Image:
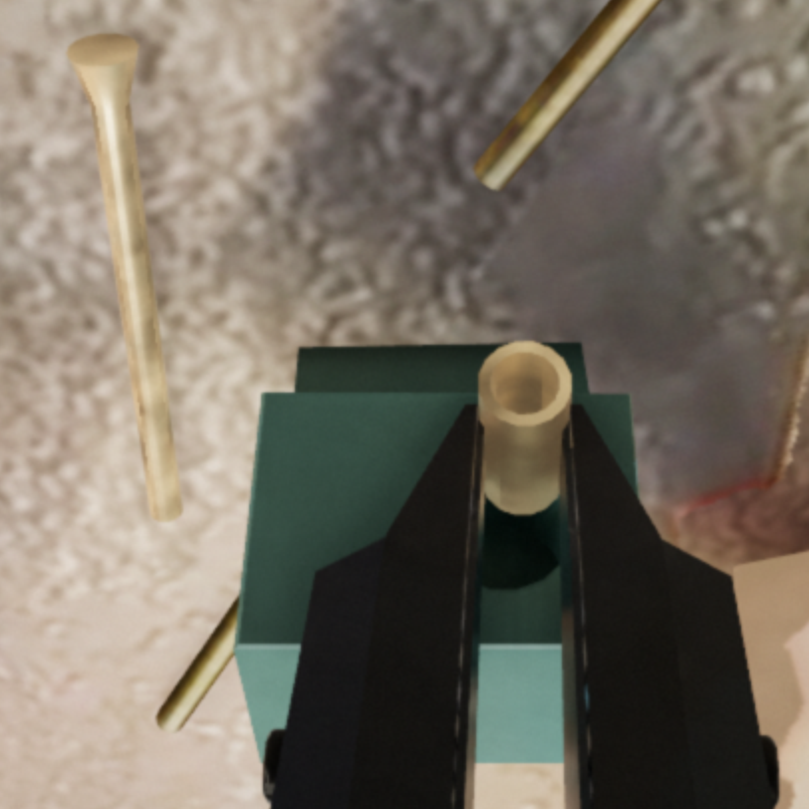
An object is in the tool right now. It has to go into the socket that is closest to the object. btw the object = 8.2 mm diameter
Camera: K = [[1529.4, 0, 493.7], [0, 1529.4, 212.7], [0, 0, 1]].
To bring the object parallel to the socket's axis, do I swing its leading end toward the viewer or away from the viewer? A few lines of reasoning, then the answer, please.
Leading end at [522, 475]
20 mm back along its center line: [524, 386]
If it were straight, that would be at [529, 358]
The difference has a component of 27.2 px toward the viewer
At about 9.15 px/mm, that's 27.2 / 9.15 = 3.0 mm
Its back end leans asin(3.0 / 20) = 9° that way, so its leading end points away from the viewer
=> toward
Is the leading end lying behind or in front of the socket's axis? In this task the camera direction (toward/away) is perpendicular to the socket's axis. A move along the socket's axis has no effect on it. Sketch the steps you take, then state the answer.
Leading end at [522, 475], socket at [502, 526]
Gap along the axis ≈ 2.7 mm
Pushed straight in, it lands at [521, 489]
Its miss has a component of 37.4 px away from the viewer
Scale that way ≈ 8.75 px/mm
Offset = 37.4 / 8.75 = 4.3 mm
=> behind
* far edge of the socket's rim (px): [506, 465]
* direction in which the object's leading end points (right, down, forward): [0.00, 0.54, 0.84]
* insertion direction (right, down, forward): [-0.02, 0.66, 0.75]
